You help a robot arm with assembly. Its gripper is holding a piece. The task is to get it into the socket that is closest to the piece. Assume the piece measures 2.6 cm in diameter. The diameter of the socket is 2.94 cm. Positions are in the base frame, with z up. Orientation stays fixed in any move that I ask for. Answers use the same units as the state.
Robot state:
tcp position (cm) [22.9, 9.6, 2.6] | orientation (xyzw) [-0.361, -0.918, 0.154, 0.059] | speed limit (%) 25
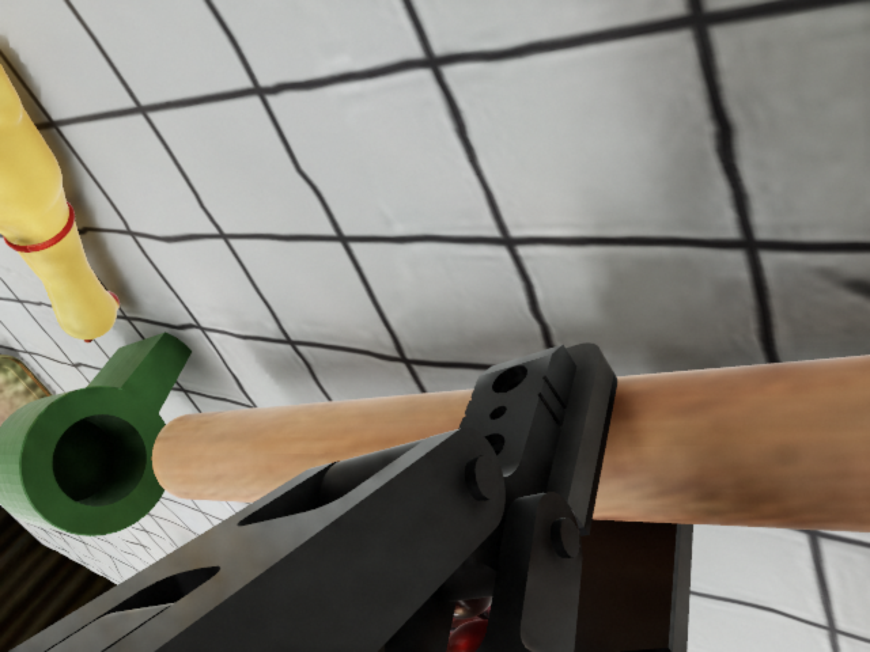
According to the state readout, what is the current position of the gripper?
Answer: [22.9, 9.6, 2.6]
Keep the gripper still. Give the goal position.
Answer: [22.9, 9.6, 2.6]
